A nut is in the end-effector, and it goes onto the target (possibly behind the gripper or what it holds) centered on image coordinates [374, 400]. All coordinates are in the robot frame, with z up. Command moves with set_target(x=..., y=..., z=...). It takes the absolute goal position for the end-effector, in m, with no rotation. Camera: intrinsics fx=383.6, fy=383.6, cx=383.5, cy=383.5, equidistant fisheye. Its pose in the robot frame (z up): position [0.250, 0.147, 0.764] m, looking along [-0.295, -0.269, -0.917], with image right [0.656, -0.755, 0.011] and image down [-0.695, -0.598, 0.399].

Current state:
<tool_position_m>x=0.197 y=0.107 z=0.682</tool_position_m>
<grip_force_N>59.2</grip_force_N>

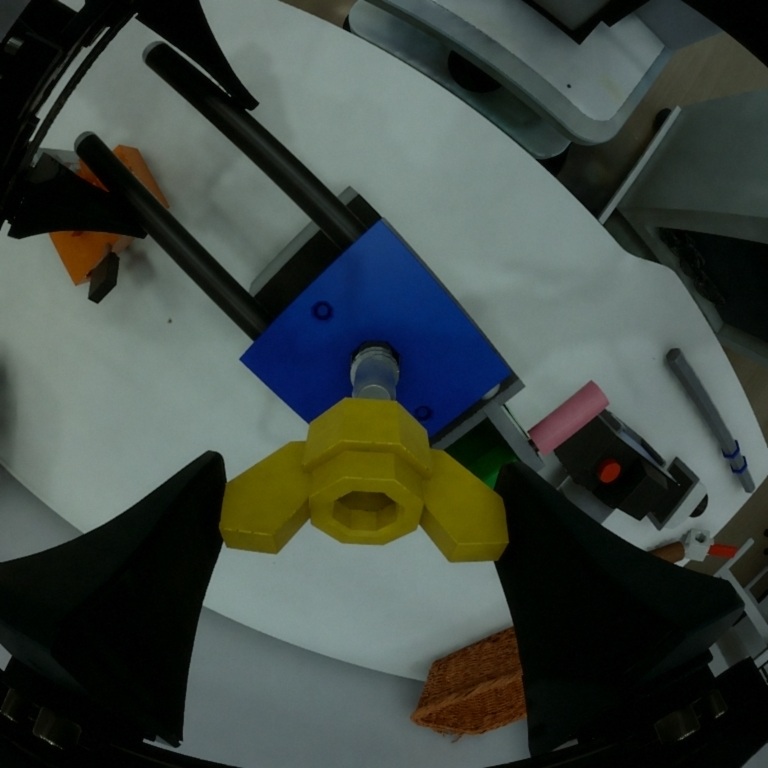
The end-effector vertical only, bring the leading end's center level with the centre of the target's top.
set_target(x=0.197, y=0.107, z=0.657)

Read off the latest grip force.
59.2 N

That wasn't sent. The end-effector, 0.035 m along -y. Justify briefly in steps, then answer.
Now at x=0.197 y=0.107 z=0.682
Move by x=0.000 y=-0.035 z=0.000
x: 0.197 + 0.000 = 0.197
y: 0.107 - 0.035 = 0.072
z: 0.682 + 0.000 = 0.682
Answer: set_target(x=0.197, y=0.072, z=0.682)
